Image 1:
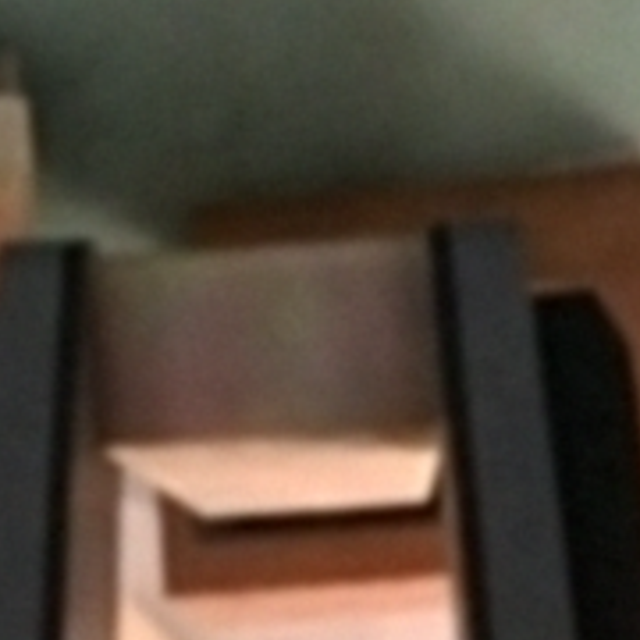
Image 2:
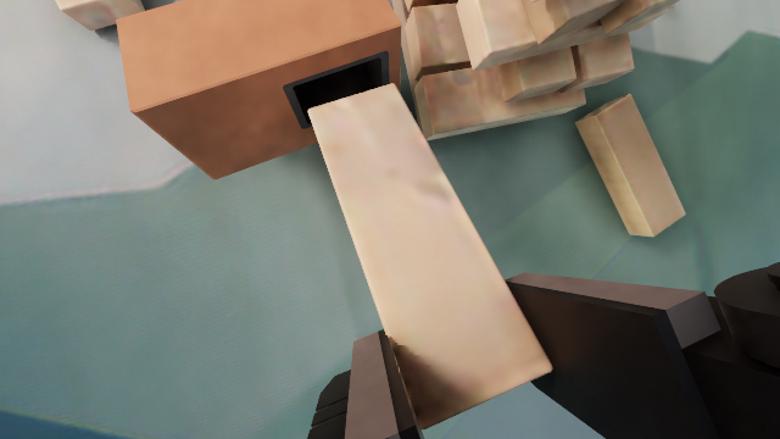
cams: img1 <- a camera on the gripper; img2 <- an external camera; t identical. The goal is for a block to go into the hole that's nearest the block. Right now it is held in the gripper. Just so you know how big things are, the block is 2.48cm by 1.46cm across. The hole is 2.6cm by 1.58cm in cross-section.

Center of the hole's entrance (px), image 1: (322, 456)

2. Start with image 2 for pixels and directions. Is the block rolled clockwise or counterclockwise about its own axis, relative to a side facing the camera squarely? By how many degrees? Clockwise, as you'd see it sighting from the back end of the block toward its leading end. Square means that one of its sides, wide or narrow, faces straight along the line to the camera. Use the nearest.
10° clockwise
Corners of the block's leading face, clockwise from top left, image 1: (192, 385), (416, 370), (427, 500), (200, 515)
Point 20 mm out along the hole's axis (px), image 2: (366, 145)
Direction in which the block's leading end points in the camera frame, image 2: [-0.36, -0.84, 0.42]
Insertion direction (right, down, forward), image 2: [-0.39, -0.86, 0.32]
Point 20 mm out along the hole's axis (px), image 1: (306, 421)
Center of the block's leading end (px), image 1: (308, 443)

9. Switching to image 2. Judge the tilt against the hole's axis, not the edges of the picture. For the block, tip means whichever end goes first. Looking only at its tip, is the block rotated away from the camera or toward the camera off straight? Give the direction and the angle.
Away from the camera, 6°

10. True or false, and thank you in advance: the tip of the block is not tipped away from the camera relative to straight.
False
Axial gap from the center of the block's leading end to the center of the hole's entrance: 9.1 mm
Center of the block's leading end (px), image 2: (355, 114)
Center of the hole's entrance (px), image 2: (342, 92)
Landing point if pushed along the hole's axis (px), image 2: (344, 91)
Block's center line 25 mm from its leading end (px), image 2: (385, 182)
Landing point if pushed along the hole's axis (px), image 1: (316, 458)
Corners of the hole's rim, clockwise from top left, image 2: (291, 86), (380, 56), (383, 97), (307, 124)
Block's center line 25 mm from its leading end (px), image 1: (297, 419)

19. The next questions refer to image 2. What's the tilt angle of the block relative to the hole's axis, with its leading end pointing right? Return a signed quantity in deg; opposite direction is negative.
1

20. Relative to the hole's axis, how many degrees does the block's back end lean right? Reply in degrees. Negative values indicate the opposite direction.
-1
